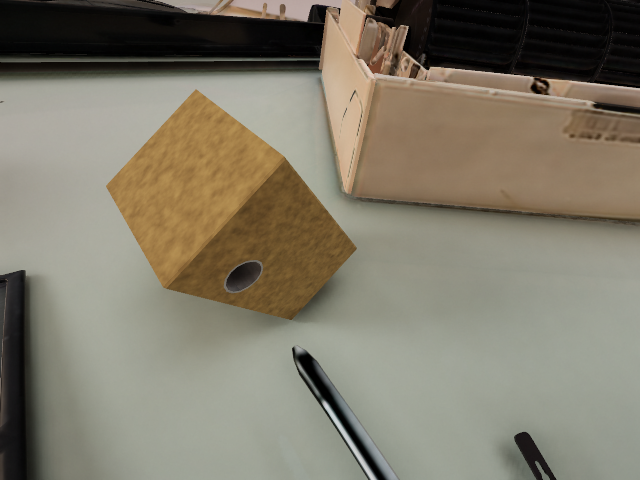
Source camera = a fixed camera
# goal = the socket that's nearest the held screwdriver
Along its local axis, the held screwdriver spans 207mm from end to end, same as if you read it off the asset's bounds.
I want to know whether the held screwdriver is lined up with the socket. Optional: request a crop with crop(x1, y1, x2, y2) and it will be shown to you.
crop(180, 210, 410, 440)
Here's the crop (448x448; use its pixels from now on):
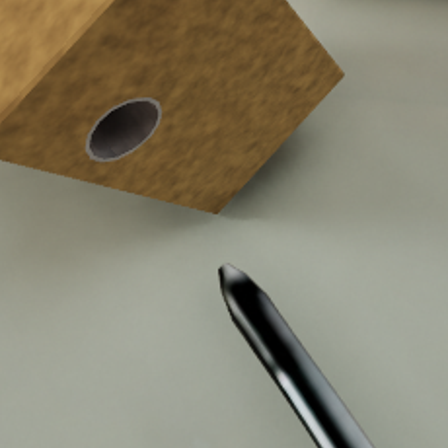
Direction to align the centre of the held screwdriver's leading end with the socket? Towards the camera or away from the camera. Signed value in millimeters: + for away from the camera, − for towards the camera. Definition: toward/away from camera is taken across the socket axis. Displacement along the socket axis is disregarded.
-3
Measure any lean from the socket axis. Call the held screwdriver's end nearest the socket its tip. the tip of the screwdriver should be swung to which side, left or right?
left
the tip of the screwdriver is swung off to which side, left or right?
right
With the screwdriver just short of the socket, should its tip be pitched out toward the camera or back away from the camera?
Out toward the camera
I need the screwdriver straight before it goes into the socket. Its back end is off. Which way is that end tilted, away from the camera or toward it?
Toward the camera.
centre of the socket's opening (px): (125, 129)
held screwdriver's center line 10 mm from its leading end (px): (267, 336)
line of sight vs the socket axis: 55.2°
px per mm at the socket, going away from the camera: 4.0
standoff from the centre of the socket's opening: 23 mm
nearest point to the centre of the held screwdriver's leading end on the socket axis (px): (224, 253)
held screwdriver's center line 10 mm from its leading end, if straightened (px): (274, 332)
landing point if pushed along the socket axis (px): (126, 143)
